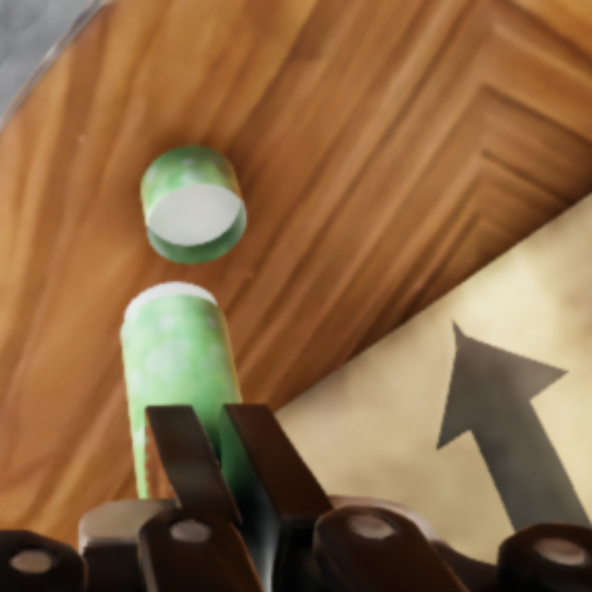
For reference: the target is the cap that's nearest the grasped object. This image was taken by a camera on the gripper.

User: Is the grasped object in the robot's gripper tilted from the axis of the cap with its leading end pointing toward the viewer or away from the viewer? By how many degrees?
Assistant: Toward, 7.5°
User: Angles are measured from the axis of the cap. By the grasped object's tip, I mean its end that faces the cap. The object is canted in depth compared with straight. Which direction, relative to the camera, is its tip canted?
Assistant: Toward the camera
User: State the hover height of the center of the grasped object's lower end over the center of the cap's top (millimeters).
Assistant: 22.2 mm
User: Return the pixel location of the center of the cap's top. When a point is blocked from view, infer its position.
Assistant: (193, 210)
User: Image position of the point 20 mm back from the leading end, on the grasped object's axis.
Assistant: (185, 401)
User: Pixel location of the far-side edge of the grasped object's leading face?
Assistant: (176, 339)
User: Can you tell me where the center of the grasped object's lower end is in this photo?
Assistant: (170, 310)
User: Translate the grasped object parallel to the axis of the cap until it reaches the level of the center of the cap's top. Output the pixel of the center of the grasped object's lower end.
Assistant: (156, 234)
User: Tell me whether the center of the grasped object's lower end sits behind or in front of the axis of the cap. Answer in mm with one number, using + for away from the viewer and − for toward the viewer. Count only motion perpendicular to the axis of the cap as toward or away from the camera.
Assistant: 3.8
